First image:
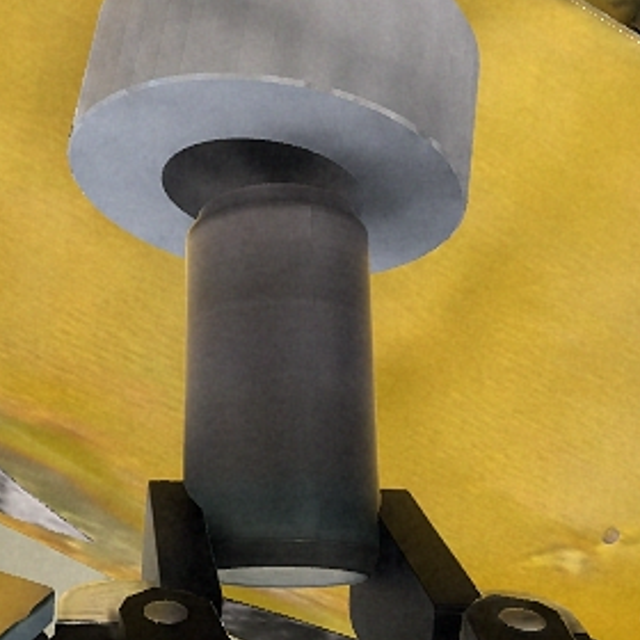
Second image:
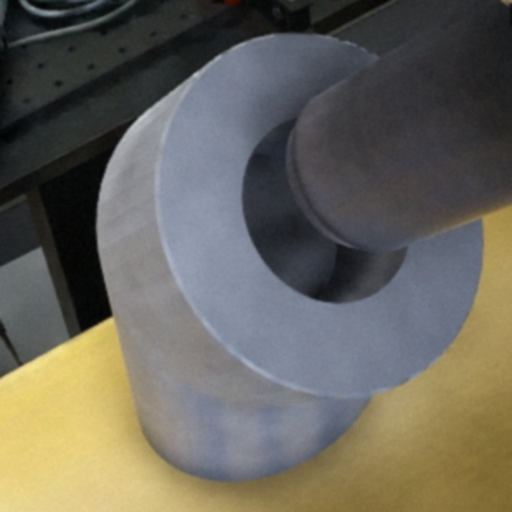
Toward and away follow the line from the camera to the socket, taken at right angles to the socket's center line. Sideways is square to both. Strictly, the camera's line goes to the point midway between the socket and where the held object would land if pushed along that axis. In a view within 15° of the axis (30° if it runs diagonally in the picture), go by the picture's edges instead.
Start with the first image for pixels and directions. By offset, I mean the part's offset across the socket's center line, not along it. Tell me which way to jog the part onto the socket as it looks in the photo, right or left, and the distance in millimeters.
Left, 2.8 millimeters

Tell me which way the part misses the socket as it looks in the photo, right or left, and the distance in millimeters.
Right, 2.8 millimeters

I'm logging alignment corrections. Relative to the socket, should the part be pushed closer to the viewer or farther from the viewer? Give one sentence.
It should be pushed farther from the viewer.

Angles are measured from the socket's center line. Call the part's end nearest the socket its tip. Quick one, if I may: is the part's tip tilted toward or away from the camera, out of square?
Toward

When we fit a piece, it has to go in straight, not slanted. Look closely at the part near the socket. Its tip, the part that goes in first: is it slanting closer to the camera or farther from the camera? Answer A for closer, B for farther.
A

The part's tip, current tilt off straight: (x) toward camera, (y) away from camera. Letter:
x

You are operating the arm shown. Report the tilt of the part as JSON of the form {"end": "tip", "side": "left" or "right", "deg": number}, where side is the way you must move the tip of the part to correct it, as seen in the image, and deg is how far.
{"end": "tip", "side": "right", "deg": 9}

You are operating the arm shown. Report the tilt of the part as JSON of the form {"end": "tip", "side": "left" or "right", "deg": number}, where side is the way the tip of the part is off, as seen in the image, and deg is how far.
{"end": "tip", "side": "left", "deg": 9}

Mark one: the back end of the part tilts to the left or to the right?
right
